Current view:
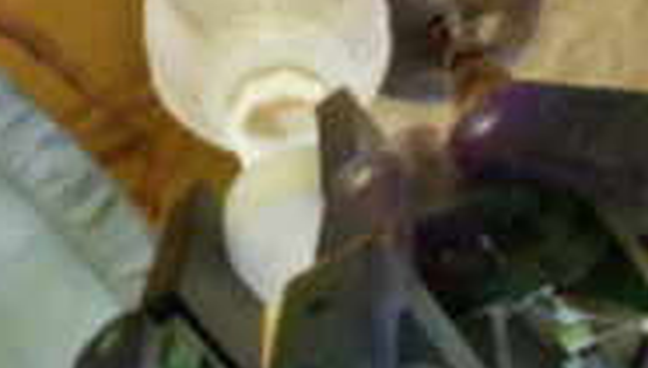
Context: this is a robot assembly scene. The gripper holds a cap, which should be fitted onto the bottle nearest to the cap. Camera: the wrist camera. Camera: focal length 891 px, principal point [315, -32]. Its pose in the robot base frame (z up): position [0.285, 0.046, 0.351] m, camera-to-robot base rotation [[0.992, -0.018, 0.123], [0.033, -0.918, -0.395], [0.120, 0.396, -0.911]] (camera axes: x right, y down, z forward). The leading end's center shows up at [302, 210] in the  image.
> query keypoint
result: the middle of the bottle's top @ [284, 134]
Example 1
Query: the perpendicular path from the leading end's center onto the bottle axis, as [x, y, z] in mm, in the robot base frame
[-0.5, -3.7, 0.0]
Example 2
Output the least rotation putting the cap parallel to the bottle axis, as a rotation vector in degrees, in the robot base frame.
[1, -1, 0]
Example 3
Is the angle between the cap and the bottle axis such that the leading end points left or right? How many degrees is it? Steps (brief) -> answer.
Leading end at [302, 210]
10 mm back along its center line: [309, 247]
If it were straight, that would be at [308, 248]
The difference has a component of 0.7 px right
At about 5.94 px/mm, that's 0.7 / 5.94 = 0.1 mm
Its tail end leans asin(0.1 / 10) = 1° that way, so its leading end points left
Answer: left, 1°
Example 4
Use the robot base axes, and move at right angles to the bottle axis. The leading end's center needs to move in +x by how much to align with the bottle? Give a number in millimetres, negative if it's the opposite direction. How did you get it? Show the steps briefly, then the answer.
Move right ≈ -1.1 mm, along [0.99, 0.15, 0.00]
Move away from the camera ≈ 3.6 mm, along [0.15, -0.99, 0.00]
x: -1.1 × 0.99 + 3.6 × 0.15 = -0.5 mm
Answer: -0.5
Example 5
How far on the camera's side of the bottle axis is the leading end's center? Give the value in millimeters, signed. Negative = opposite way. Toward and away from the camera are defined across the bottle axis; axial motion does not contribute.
+3.6
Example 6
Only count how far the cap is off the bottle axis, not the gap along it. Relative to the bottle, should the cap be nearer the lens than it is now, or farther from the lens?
Farther
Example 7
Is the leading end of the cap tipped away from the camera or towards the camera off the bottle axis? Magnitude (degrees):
0°
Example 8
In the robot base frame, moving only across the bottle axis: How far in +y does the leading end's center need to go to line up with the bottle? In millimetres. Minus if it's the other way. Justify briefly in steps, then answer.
Move right ≈ -1.1 mm, along [0.99, 0.15, 0.00]
Move away from the camera ≈ 3.6 mm, along [0.15, -0.99, 0.00]
y: -1.1 × 0.15 + 3.6 × -0.99 = -3.7 mm
Answer: -3.7
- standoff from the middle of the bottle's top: 29.6 mm
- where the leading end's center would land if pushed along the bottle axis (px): [287, 119]
